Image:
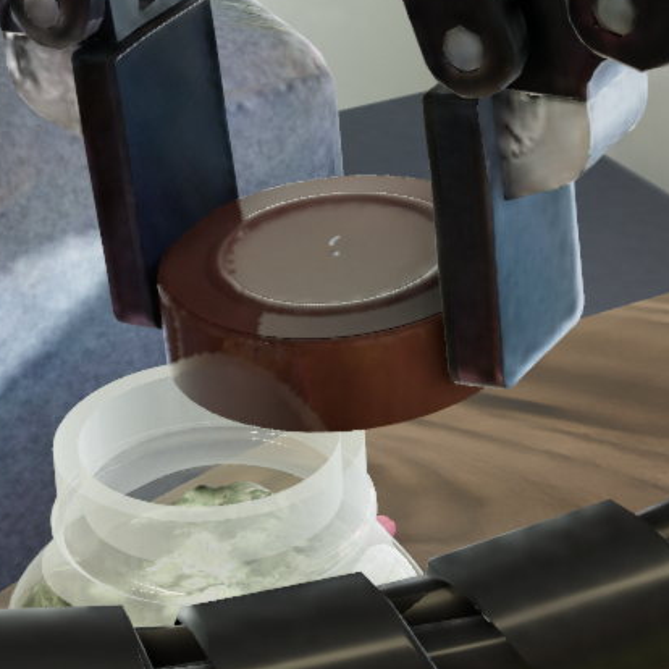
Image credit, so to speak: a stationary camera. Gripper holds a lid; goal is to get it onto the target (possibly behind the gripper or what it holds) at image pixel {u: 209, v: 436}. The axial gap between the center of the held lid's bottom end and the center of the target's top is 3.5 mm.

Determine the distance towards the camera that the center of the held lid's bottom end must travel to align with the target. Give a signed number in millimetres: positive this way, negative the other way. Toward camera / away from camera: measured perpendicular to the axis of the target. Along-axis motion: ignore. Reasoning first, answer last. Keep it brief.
Leading end at x=345, y=341, target at x=209, y=436
Gap along the axis ≈ 3.5 mm
Pushed straight on, it lands at x=346, y=365
Its miss has a component of 62.8 px farther from the camera
Scale that way ≈ 4.08 px/mm
Offset = 62.8 / 4.08 = 15.4 mm
So: 15.4
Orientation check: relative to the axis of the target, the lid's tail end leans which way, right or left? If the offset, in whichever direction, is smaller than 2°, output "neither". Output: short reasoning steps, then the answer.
Leading end at x=345, y=341
10 mm back along its center line: x=338, y=269
If it were straight, that would be at x=342, y=269
The difference has a component of 4.4 px left
At about 8.19 px/mm, that's 4.4 / 8.19 = 0.5 mm
Its tail end leans asin(0.5 / 10) = 3° that way, so its leading end points right
So: left
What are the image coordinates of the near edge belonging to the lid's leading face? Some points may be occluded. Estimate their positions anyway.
x=354, y=433
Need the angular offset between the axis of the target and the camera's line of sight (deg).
59°
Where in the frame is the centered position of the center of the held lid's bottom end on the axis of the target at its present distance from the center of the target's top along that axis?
x=207, y=410
